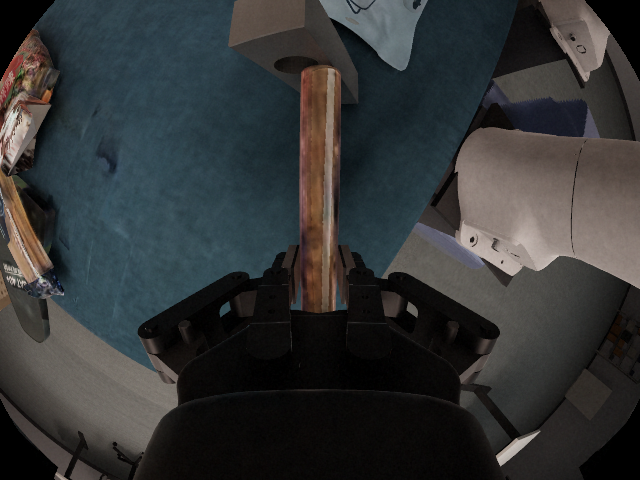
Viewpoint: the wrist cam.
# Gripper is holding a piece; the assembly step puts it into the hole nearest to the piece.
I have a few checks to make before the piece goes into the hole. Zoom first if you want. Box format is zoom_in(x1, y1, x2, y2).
zoom_in(210, 0, 410, 200)
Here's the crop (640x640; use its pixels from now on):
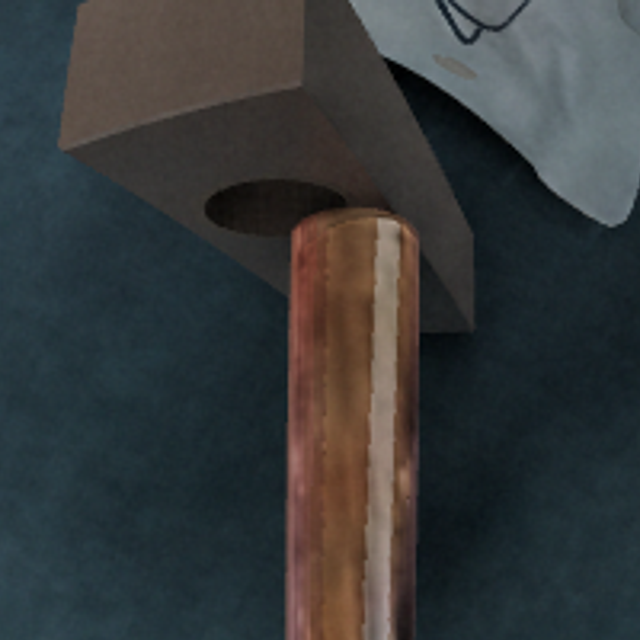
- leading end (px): (355, 228)
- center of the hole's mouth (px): (276, 209)
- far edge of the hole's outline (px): (279, 236)

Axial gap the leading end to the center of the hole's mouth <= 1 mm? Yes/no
yes
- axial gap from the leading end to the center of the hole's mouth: 0.3 mm
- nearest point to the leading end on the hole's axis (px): (276, 211)
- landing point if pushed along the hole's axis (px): (355, 226)

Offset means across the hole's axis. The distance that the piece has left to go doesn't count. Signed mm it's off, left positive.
-14.5 mm

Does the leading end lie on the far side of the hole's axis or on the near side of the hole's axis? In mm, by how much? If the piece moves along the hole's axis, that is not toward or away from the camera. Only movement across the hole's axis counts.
far side, 8.0 mm

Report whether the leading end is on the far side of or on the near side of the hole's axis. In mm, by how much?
far side, 8.0 mm
